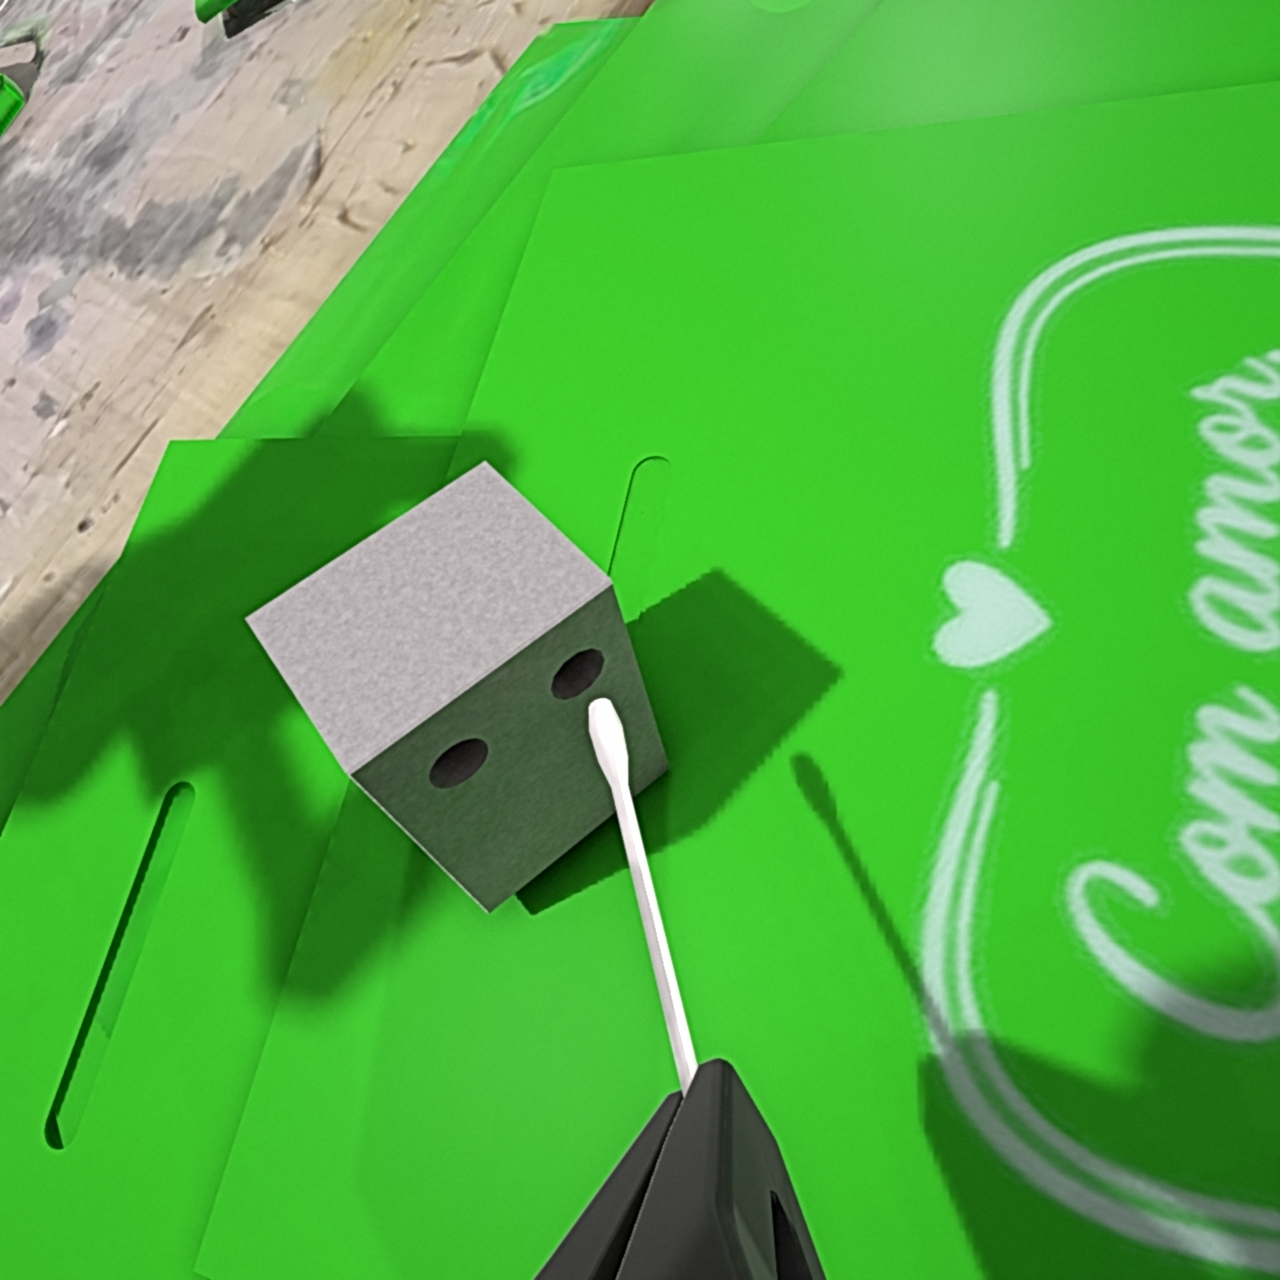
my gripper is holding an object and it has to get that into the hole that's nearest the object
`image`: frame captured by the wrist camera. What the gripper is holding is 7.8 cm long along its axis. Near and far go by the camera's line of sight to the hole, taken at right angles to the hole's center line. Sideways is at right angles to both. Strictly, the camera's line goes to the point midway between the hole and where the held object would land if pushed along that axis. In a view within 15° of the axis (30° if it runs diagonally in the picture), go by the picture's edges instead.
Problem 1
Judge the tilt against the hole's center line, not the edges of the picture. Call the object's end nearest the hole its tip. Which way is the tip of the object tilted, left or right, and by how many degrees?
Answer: Right, 23.6 degrees
